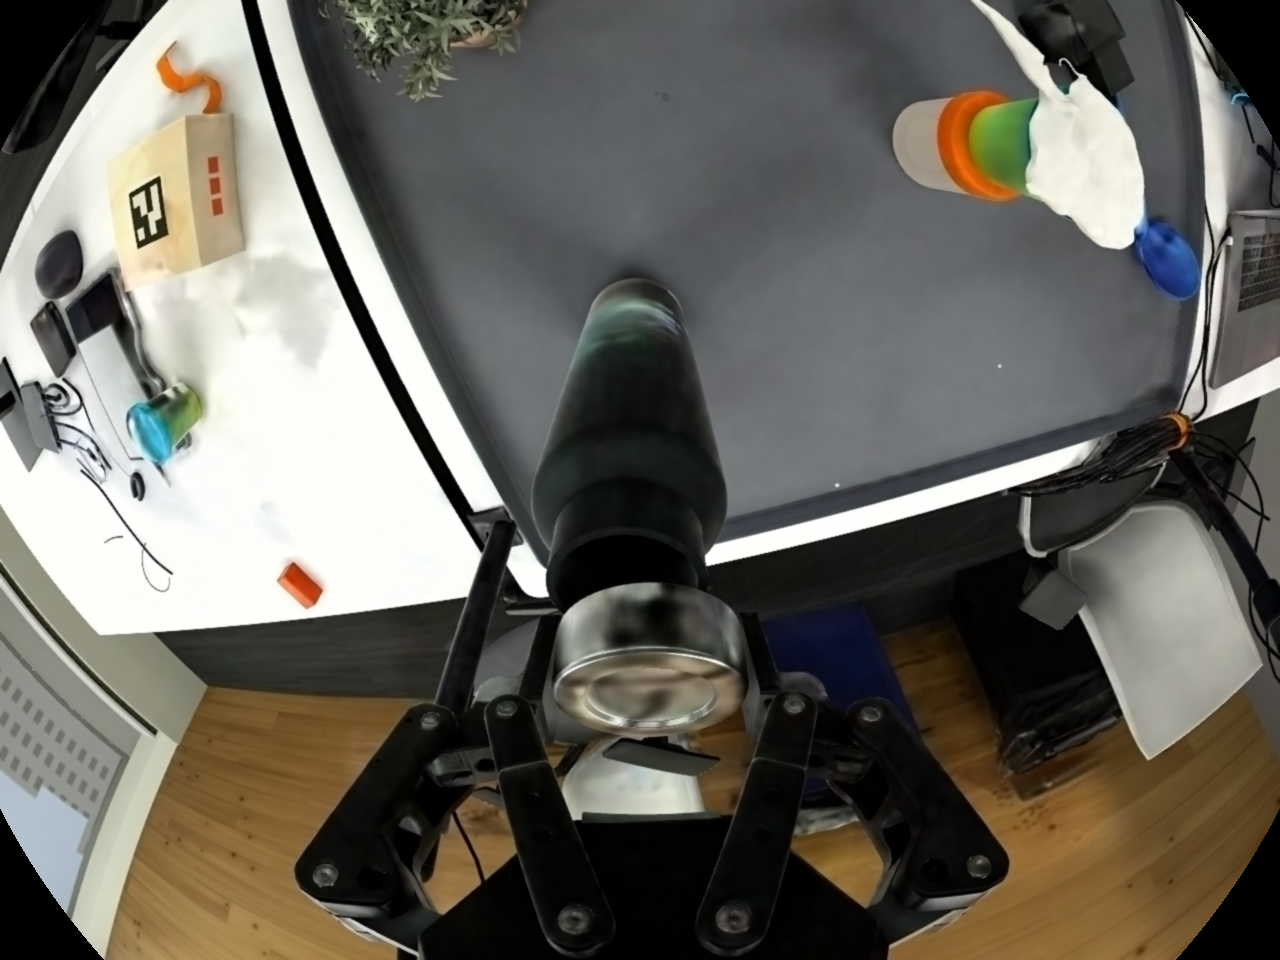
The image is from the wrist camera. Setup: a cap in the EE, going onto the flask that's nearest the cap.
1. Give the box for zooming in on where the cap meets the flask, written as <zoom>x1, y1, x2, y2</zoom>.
<zoom>420, 420, 750, 750</zoom>
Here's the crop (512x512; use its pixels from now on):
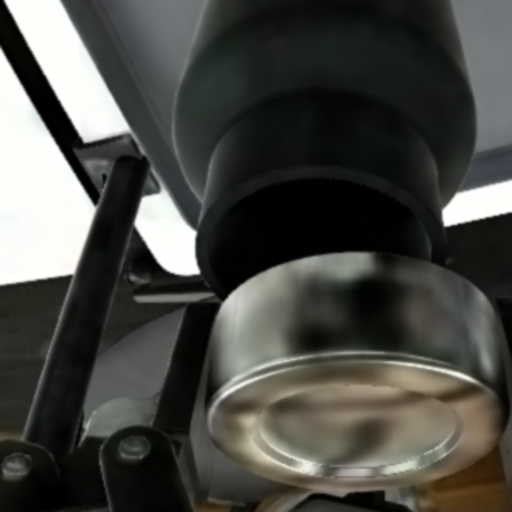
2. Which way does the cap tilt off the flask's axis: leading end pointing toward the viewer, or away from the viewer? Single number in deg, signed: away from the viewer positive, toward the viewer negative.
-3
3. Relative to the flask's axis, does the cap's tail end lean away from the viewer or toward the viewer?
away
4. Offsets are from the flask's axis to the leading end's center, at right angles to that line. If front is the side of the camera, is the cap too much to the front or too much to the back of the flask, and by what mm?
Too much to the back, 15.5 mm.
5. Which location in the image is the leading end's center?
(355, 340)
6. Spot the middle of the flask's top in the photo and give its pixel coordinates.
(320, 261)
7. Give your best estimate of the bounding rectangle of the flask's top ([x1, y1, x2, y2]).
[194, 165, 447, 337]
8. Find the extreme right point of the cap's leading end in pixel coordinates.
(495, 337)
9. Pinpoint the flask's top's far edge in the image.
(321, 337)
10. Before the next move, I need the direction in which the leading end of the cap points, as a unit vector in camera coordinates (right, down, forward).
[0.00, -0.62, 0.79]
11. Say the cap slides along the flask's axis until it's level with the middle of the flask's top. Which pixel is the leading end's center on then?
(355, 312)
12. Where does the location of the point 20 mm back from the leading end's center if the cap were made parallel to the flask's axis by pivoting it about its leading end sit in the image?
(356, 425)
